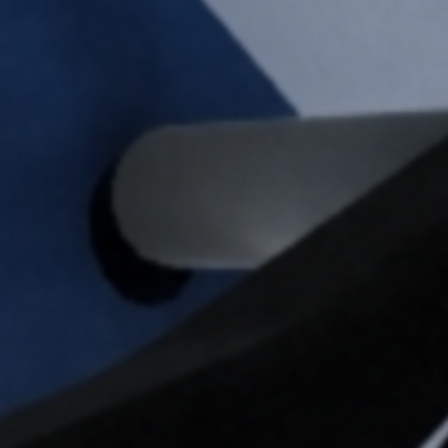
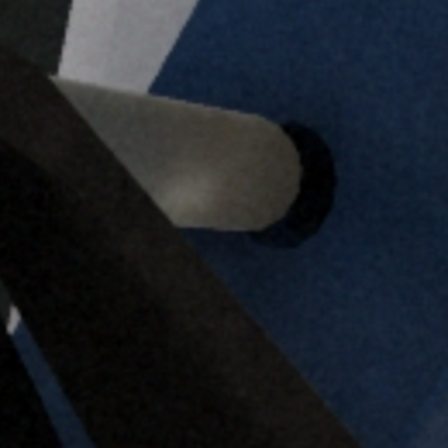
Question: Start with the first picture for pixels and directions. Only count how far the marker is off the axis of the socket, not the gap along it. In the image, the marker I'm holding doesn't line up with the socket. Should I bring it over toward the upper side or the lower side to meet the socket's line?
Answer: lower
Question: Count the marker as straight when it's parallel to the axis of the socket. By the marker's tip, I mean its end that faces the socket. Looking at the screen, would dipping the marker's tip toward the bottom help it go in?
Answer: Yes
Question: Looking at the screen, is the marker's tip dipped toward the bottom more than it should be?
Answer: No
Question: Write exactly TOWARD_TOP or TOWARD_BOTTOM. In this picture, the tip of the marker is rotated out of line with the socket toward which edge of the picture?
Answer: TOWARD_TOP
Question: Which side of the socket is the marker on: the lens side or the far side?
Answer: the far side
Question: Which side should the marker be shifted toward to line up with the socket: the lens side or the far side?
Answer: the lens side
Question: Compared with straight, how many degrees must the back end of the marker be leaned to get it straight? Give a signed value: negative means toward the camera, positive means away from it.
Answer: +7°
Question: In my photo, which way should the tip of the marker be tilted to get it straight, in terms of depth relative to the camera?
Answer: Toward the camera
